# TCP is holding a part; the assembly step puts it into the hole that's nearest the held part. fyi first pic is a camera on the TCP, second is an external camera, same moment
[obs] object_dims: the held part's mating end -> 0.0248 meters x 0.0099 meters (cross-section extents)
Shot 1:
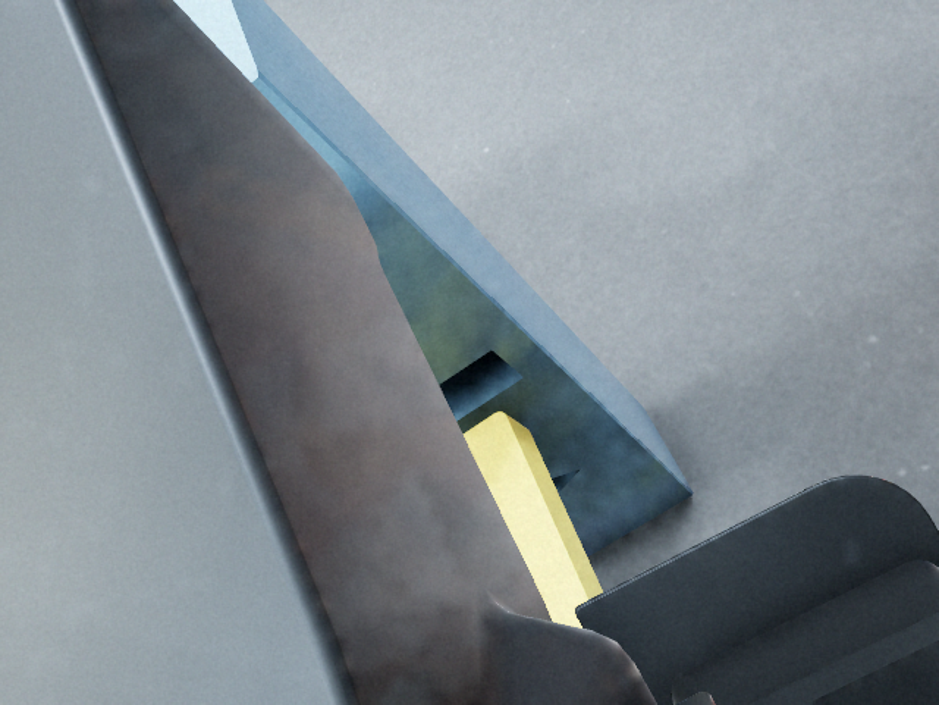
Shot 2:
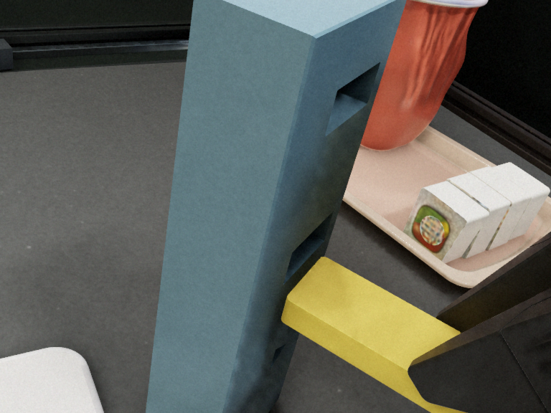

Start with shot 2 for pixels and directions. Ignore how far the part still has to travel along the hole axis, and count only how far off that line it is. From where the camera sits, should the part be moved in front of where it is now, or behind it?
in front

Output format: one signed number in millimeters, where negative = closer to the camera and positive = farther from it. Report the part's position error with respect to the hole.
5

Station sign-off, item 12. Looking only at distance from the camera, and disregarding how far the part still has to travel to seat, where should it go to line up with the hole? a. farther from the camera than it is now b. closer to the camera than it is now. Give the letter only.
b

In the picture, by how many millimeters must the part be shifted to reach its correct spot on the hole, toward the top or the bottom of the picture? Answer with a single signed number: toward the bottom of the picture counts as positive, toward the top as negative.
-12 mm

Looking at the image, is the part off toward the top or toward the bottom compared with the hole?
It's off toward the bottom of the image.
